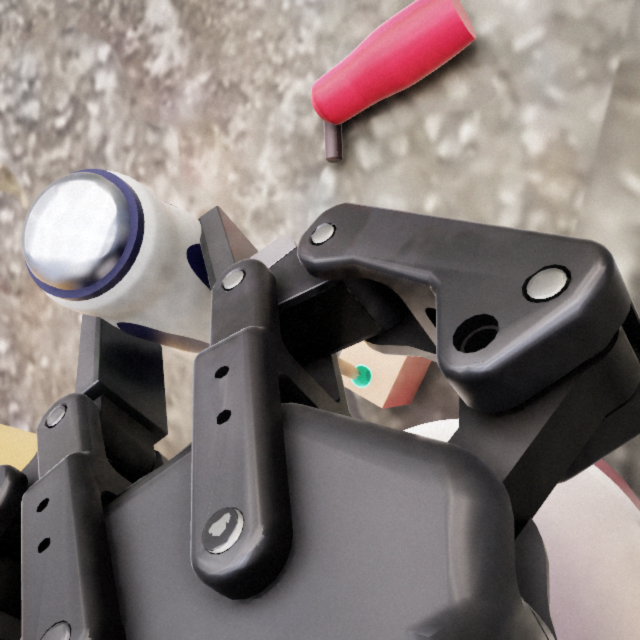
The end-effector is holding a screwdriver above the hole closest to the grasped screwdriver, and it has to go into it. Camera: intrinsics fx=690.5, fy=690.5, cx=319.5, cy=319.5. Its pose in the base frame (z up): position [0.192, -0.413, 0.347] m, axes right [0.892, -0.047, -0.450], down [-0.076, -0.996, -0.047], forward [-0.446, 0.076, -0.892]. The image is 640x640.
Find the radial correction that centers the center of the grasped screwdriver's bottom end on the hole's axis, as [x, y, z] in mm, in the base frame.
[0.9, -0.5, 0.0]

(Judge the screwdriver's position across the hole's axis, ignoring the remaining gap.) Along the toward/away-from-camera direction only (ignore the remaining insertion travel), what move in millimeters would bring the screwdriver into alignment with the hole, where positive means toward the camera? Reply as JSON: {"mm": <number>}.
{"mm": 1}

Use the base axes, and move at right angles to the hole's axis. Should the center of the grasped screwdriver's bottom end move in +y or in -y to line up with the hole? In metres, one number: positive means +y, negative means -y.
-0.001

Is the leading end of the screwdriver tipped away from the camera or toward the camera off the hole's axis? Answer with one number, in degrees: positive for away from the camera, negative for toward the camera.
8

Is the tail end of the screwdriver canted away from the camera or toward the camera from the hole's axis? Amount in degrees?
8° toward

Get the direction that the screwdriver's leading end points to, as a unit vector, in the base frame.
[-0.14, -0.16, -0.98]

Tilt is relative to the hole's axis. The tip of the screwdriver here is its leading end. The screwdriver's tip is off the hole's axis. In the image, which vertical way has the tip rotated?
Down

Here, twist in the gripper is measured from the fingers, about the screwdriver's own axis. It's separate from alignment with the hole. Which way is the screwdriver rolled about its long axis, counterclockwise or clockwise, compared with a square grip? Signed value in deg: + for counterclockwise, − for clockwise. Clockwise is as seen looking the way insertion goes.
11
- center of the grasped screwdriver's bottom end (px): [358, 375]
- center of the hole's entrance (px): [361, 376]
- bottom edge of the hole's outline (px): [362, 386]
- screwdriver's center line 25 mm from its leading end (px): [343, 367]
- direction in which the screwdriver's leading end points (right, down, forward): [0.32, 0.21, 0.92]
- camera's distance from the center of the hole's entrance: 33.4 cm
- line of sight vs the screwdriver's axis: 18°
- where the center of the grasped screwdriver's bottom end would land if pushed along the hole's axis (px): [359, 375]
